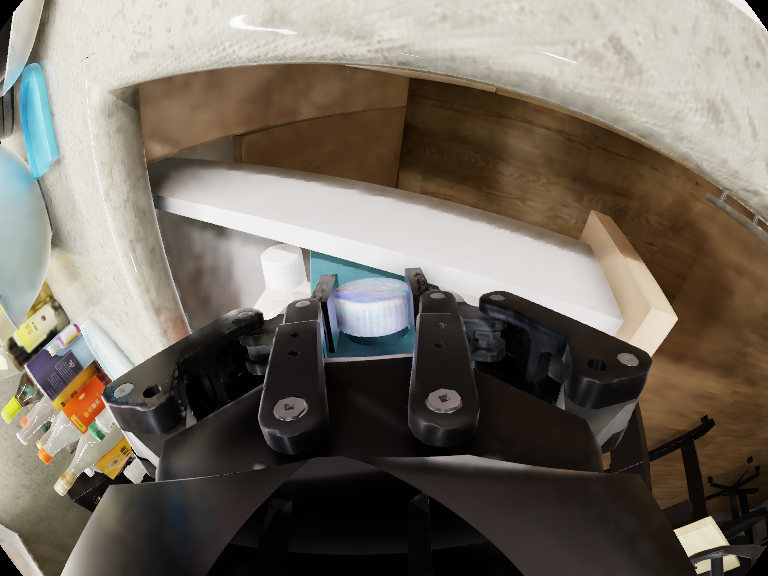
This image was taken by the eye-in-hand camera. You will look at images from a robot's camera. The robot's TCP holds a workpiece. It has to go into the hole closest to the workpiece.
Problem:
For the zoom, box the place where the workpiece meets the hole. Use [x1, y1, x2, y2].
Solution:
[310, 280, 450, 420]
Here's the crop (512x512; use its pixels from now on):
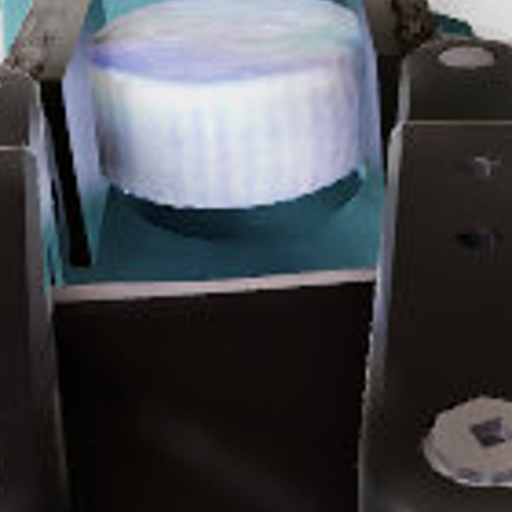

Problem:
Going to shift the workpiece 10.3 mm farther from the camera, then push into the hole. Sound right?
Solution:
No. Swing the workpiece's tail end 3° right and 15° closer to the camera, pivoting on its leading end. Then make that move, and push it straight in.

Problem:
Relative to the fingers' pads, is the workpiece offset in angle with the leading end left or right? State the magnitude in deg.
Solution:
0°
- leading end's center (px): x=234, y=144
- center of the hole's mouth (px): x=237, y=148
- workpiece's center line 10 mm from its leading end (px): x=227, y=65
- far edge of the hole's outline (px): x=235, y=69
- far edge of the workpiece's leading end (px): x=235, y=91
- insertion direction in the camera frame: [0.00, 0.82, 0.57]
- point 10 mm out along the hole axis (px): x=236, y=87
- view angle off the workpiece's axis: 65°
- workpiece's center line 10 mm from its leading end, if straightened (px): x=232, y=76
